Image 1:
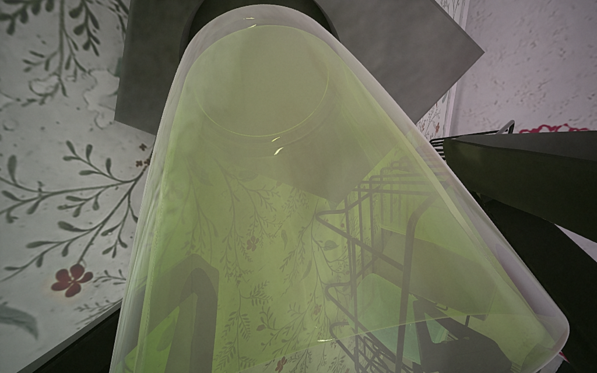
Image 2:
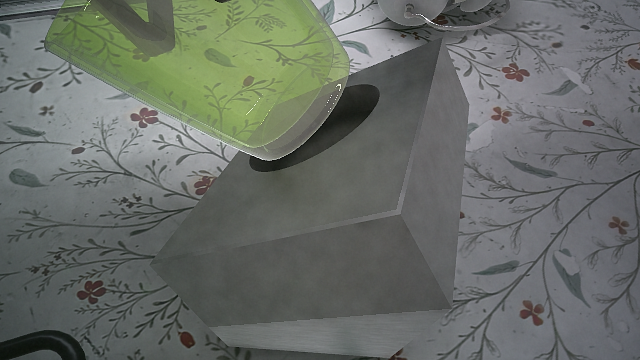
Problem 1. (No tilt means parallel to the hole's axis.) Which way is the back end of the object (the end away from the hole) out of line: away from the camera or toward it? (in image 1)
Away from the camera
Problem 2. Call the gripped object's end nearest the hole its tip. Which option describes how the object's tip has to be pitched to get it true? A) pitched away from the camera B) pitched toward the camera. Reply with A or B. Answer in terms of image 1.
A
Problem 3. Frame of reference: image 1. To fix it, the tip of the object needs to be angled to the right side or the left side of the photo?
It needs to be angled to the right side.
